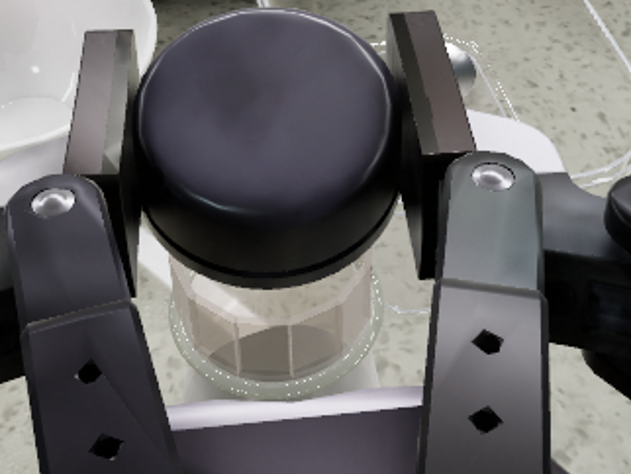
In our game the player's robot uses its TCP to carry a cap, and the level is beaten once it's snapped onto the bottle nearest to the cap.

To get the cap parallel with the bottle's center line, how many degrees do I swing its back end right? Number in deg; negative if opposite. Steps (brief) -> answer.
Lower end at (269, 169)
10 mm back along its center line: (268, 132)
If it were straight, that would be at (267, 122)
The difference has a component of 1.1 px right
At about 6.7 px/mm, that's 1.1 / 6.7 = 0.2 mm
Its back end leans asin(0.2 / 10) = 1° that way, so its lower end points left
Final answer: -1

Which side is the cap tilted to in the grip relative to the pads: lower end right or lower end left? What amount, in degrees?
0°

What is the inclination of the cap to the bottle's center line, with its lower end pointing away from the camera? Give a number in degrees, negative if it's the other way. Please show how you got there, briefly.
If it were straight, the cap would be seen about 43° from end-on
It's seen about 33° from end-on
Its back end leans 43 - 33 = 10° toward the camera, so its lower end points away from the camera
Final answer: +10

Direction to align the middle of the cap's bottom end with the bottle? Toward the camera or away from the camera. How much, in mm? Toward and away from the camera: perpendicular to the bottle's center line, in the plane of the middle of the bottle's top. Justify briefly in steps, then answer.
Lower end at (269, 169), bottle at (272, 239)
Gap along the axis ≈ 24.0 mm
Pushed straight on, it lands at (275, 268)
Its miss has a component of 28.9 px toward the camera
Scale that way ≈ 4.67 px/mm
Offset = 28.9 / 4.67 = 6.2 mm
Final answer: Away, 6.2 mm

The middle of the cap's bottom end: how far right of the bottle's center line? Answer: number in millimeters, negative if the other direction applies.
+0.3

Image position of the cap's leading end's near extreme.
(276, 291)

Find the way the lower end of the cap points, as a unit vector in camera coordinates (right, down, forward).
[-0.02, 0.68, 0.74]

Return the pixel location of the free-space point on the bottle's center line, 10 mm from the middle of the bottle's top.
(269, 200)
